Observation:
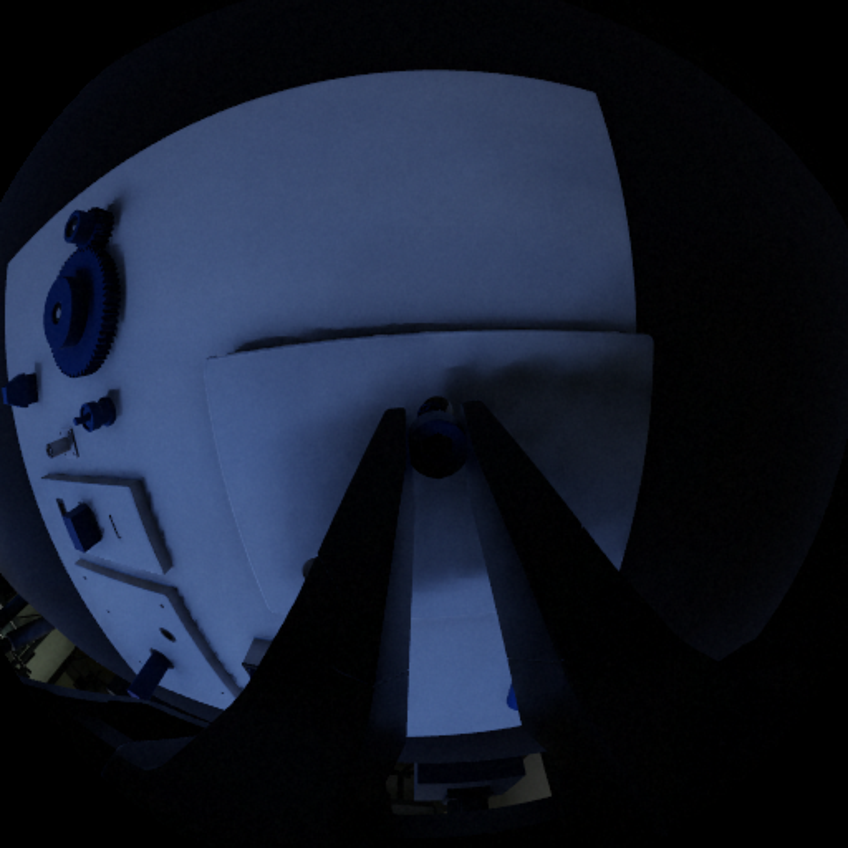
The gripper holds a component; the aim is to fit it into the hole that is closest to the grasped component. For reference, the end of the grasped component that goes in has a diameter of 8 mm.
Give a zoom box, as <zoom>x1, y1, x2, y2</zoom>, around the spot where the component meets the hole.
<zoom>350, 330, 520, 500</zoom>
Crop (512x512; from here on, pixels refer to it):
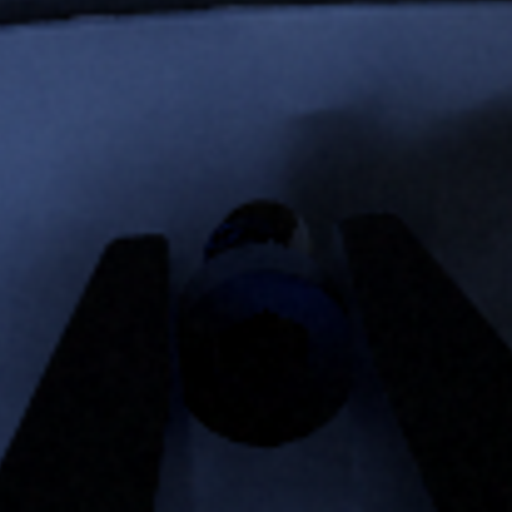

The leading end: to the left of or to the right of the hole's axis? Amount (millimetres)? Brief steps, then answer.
Leading end at [246, 255], hole at [263, 247]
Gap along the axis ≈ 2.4 mm
Pushed straight in, it lands at [245, 250]
Its miss has a component of 17.4 px left
Scale that way ≈ 10.46 px/mm
Offset = 17.4 / 10.46 = 1.7 mm
Answer: Left, 1.7 mm

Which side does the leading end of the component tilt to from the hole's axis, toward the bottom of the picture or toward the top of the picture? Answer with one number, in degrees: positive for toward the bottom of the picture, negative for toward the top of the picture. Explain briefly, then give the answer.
Leading end at [246, 255]
20 mm back along its center line: [259, 323]
If it were straight, that would be at [257, 314]
The difference has a component of 8.7 px toward the bottom of the picture
At about 13.03 px/mm, that's 8.7 / 13.03 = 0.7 mm
Its back end leans asin(0.7 / 20) = 2° that way, so its leading end points toward the top of the picture
Answer: -2

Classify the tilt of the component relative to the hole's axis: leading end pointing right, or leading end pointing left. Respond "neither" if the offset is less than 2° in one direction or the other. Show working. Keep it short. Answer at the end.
Leading end at [246, 255]
20 mm back along its center line: [259, 323]
If it were straight, that would be at [257, 314]
The difference has a component of 1.8 px right
At about 13.55 px/mm, that's 1.8 / 13.55 = 0.1 mm
Its back end leans asin(0.1 / 20) = 0° that way
Answer: neither

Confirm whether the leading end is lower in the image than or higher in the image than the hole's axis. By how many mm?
Lower, 0.2 mm

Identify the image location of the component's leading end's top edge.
[246, 212]

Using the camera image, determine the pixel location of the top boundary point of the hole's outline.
[263, 200]

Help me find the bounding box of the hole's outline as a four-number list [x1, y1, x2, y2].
[215, 201, 309, 292]

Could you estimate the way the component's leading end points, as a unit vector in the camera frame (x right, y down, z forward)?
[-0.02, -0.28, 0.96]

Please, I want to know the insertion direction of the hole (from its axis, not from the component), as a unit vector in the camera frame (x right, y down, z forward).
[-0.02, -0.25, 0.97]

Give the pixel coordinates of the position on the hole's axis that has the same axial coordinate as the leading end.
[264, 252]

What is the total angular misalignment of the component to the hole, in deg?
2°
